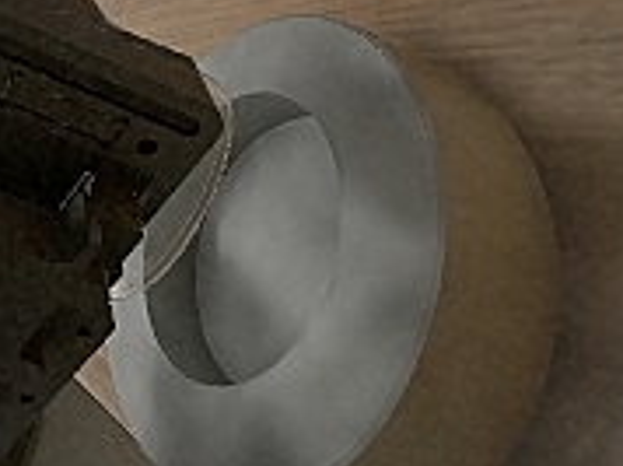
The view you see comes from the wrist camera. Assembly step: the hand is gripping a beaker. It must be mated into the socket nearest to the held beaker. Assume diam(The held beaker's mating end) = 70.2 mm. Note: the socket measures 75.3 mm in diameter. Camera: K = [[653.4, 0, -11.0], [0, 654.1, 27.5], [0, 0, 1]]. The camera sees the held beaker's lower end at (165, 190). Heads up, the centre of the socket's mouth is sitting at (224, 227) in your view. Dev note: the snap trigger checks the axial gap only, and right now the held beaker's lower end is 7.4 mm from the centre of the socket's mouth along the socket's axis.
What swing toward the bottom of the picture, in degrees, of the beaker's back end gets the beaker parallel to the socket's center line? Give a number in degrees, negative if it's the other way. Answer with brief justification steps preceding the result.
Leading end at (165, 190)
10 mm back along its center line: (135, 173)
If it were straight, that would be at (135, 178)
The difference has a component of 5.0 px toward the top of the picture
At about 3.49 px/mm, that's 5.0 / 3.49 = 1.4 mm
Its back end leans asin(1.4 / 10) = 8° that way, so its leading end points toward the bottom of the picture
So: 8
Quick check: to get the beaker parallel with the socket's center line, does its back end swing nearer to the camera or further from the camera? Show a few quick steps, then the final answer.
Leading end at (165, 190)
10 mm back along its center line: (135, 173)
If it were straight, that would be at (135, 178)
The difference has a component of 2.9 px further from the camera
At about 1.67 px/mm, that's 2.9 / 1.67 = 1.7 mm
Its back end leans asin(1.7 / 10) = 10° that way, so its leading end points nearer to the camera
So: nearer
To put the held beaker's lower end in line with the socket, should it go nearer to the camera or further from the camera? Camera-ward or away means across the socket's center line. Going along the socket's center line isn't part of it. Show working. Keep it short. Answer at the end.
Leading end at (165, 190), socket at (224, 227)
Gap along the axis ≈ 7.4 mm
Pushed straight in, it lands at (186, 198)
Its miss has a component of 44.9 px further from the camera
Scale that way ≈ 2.16 px/mm
Offset = 44.9 / 2.16 = 20.8 mm
So: nearer
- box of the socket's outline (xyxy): [143, 92, 340, 386]
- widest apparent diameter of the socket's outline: 299 px
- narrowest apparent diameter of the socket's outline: 190 px
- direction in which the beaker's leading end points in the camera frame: [0.87, 0.49, 0.01]
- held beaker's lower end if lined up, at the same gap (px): (200, 218)
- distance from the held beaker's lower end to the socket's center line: 21.1 mm
